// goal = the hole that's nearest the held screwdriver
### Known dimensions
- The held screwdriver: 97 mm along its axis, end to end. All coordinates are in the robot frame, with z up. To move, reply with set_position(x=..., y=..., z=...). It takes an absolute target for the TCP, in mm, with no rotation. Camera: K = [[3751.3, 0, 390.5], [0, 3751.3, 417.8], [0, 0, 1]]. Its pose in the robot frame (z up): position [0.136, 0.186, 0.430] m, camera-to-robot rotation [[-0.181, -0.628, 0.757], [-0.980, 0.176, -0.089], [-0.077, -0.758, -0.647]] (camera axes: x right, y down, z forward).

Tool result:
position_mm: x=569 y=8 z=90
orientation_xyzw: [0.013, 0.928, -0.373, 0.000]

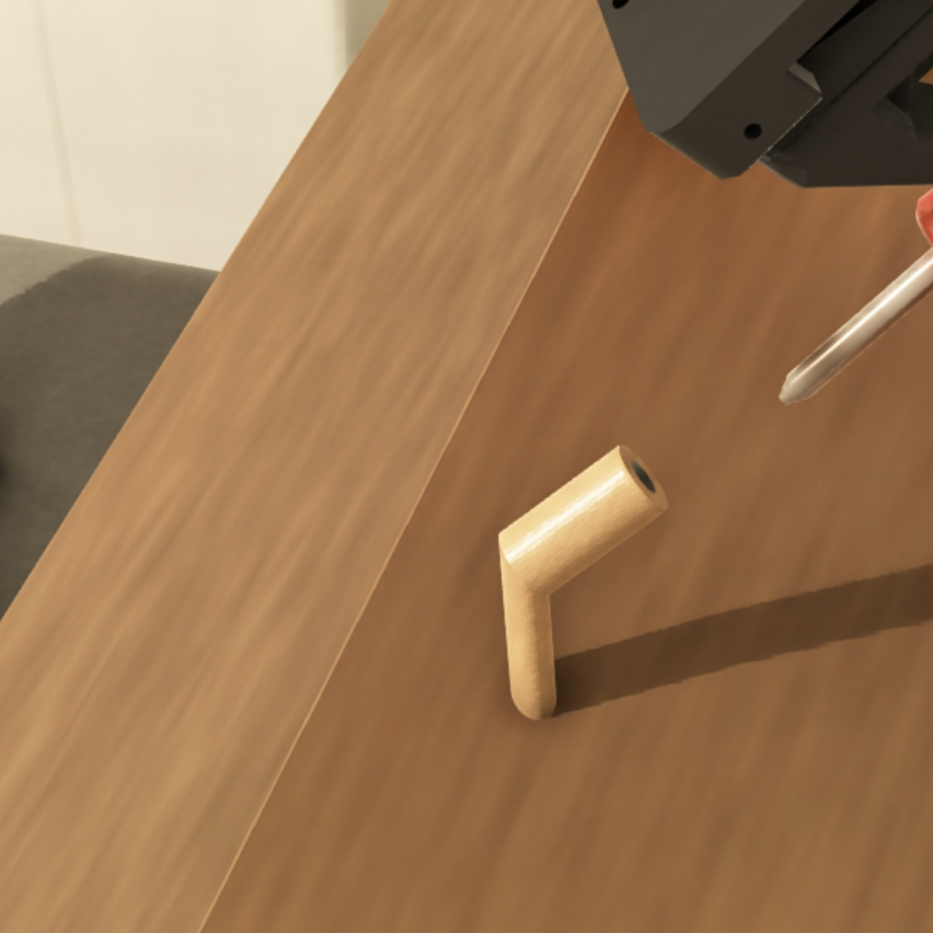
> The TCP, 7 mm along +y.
set_position(x=569, y=15, z=90)
